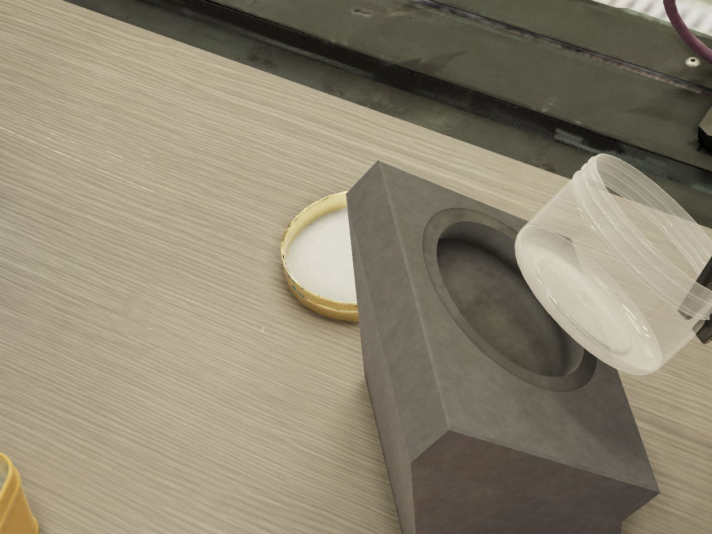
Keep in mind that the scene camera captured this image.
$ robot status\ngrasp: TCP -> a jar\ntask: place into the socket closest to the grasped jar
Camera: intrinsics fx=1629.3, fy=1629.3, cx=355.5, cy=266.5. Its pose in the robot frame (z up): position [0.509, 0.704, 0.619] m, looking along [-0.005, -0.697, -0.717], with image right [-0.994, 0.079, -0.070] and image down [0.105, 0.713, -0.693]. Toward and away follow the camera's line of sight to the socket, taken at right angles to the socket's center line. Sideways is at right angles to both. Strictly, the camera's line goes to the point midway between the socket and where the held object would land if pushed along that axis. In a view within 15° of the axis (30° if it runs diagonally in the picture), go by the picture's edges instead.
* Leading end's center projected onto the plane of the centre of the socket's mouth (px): (545, 337)
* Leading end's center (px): (579, 307)

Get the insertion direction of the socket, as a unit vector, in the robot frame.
[0.65, 0.00, -0.76]
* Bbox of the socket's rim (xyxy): [436, 221, 583, 376]
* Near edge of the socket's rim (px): (473, 329)

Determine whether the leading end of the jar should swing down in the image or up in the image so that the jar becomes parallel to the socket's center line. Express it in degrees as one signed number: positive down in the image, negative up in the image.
-2

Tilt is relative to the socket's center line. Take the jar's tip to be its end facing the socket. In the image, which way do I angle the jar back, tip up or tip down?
Tip up
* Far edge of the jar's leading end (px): (598, 289)

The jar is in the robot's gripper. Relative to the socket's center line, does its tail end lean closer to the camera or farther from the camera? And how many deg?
10 degrees farther

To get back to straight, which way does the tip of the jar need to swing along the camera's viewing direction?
Away from the camera
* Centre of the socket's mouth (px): (511, 297)
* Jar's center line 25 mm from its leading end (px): (621, 268)
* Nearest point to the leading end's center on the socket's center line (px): (545, 267)
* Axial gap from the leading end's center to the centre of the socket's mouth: 21.9 mm

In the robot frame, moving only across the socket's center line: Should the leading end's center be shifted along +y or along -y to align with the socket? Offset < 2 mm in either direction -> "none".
-y

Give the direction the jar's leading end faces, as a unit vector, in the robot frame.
[0.70, 0.16, -0.69]

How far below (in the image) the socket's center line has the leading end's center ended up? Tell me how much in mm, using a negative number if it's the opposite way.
22.6
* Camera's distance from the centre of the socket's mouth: 70.8 cm
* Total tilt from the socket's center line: 11 degrees
